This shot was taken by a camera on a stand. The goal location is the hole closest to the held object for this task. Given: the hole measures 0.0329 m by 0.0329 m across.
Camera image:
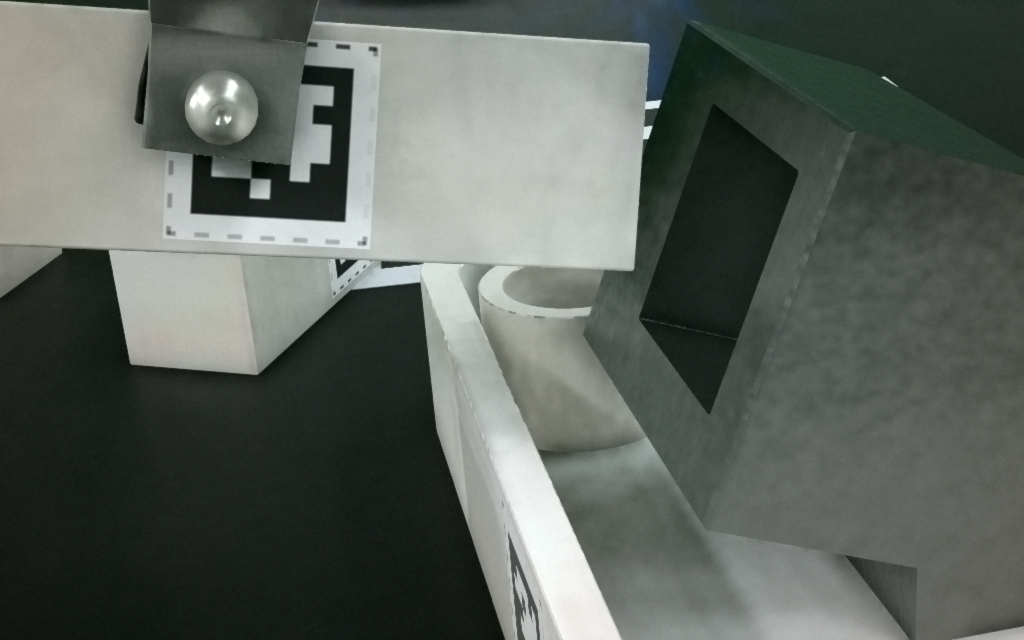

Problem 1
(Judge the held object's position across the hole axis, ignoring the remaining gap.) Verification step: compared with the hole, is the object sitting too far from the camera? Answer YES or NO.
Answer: YES

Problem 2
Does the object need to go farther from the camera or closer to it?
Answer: Closer to the camera, by 19.2 mm.

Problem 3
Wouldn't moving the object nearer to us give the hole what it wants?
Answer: Yes

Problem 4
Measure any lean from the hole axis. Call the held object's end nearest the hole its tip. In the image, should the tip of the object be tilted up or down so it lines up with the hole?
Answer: down

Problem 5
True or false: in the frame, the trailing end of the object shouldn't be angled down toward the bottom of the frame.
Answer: True

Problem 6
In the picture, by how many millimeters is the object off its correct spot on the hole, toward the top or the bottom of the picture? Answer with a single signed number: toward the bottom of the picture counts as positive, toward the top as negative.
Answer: -10.0 mm

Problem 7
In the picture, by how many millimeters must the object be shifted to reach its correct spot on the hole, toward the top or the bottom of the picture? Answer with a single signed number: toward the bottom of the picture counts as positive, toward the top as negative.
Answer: +10.0 mm

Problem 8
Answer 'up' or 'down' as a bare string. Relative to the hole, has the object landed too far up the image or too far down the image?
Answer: up

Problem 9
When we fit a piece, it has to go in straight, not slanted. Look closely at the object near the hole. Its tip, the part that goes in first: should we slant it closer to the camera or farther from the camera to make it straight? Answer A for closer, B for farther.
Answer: B
